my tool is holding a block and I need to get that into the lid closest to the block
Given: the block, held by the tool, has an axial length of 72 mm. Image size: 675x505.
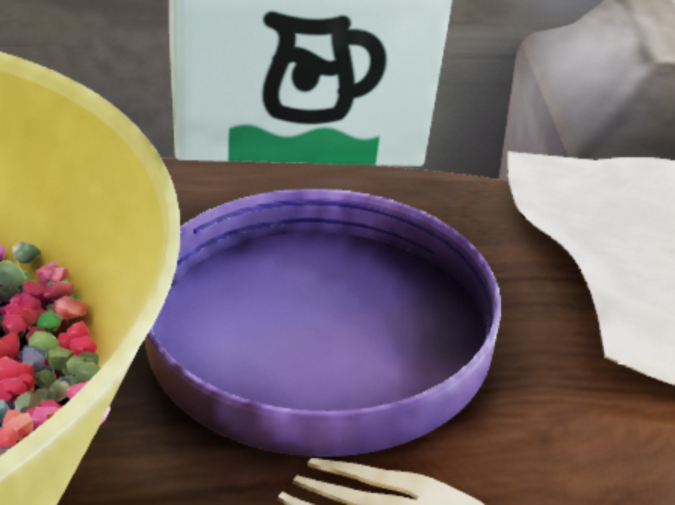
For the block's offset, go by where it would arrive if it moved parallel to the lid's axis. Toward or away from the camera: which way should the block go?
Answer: Away from the camera
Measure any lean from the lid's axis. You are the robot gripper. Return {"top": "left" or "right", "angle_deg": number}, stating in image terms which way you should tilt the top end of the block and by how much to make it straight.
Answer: {"top": "left", "angle_deg": 4}
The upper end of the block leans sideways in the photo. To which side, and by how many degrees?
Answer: Right, 4°
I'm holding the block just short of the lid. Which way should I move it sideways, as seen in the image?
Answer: Right.
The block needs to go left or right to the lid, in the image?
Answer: Right
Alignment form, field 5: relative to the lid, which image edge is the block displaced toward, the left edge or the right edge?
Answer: Left edge
